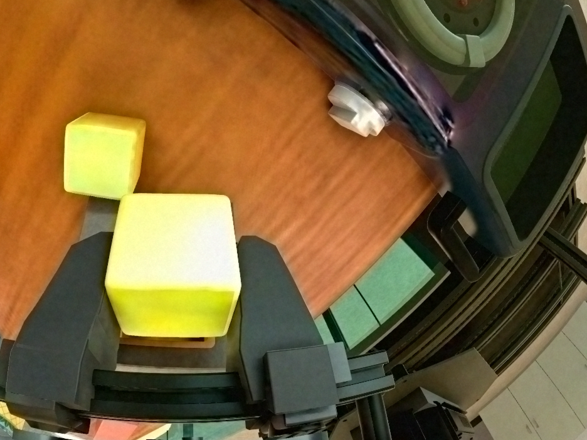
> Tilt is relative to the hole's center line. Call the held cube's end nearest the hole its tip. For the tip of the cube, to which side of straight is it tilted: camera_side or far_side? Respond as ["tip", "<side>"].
["tip", "camera_side"]
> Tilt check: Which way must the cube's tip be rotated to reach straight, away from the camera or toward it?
The tip must be rotated 8° away from the camera.
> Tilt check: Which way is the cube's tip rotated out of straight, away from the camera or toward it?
The tip is rotated 8° toward the camera.
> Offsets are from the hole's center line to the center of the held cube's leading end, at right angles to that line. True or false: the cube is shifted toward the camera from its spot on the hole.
True
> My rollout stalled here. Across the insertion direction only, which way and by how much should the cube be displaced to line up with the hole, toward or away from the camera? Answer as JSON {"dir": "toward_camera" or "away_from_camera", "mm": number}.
{"dir": "away_from_camera", "mm": 6.3}
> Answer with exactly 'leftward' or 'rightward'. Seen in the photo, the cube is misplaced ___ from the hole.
rightward
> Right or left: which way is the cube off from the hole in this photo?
It's off to the right.
